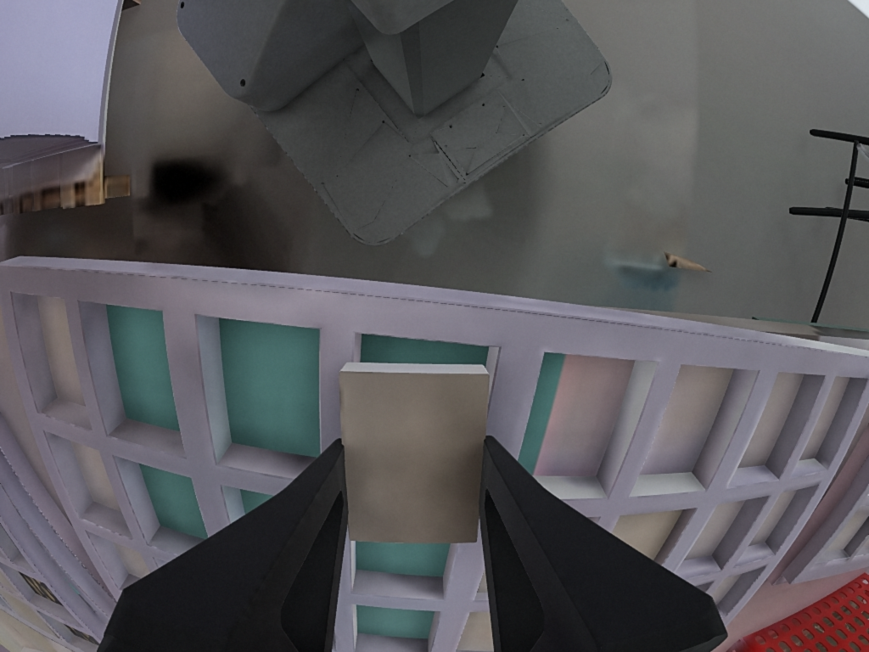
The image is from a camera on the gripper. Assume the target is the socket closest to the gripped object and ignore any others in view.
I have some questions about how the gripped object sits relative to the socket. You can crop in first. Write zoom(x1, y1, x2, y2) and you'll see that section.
zoom(290, 310, 570, 590)
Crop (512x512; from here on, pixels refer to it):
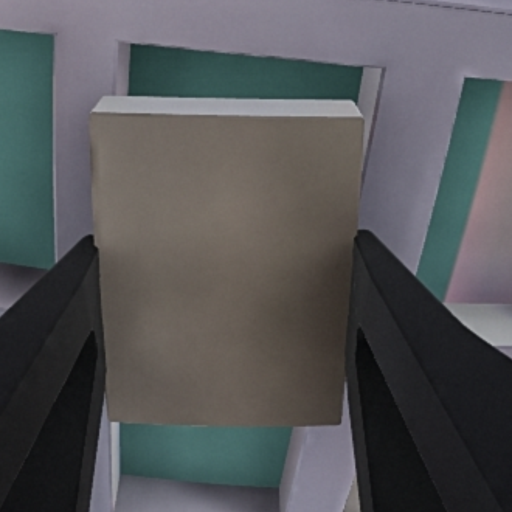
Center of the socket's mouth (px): [232, 212]
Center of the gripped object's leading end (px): [225, 259]
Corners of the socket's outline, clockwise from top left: [116, 39], [384, 67], [327, 345], [108, 325]
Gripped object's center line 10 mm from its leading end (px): [224, 289]
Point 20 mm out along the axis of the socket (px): [229, 286]
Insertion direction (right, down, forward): [-0.01, -0.32, 0.95]
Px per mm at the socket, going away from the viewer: 5.0
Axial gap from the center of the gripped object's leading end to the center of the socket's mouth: 10 mm
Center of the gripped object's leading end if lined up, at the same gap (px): [231, 245]
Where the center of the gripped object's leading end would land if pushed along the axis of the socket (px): [227, 225]
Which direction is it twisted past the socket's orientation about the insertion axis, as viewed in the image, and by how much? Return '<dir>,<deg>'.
counterclockwise,5
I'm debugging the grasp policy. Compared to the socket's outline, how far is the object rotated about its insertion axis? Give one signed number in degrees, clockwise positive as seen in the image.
-5°
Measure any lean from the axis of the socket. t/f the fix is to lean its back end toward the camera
false
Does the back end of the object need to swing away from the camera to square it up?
Yes
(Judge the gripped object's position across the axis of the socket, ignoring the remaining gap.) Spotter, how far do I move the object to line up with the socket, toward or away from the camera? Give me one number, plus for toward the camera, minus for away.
+3 mm
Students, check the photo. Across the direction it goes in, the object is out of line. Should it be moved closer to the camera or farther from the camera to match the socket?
Closer
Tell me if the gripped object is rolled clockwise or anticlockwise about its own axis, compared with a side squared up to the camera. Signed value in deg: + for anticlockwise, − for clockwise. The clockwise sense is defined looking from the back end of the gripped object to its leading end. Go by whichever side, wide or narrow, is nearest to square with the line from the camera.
1
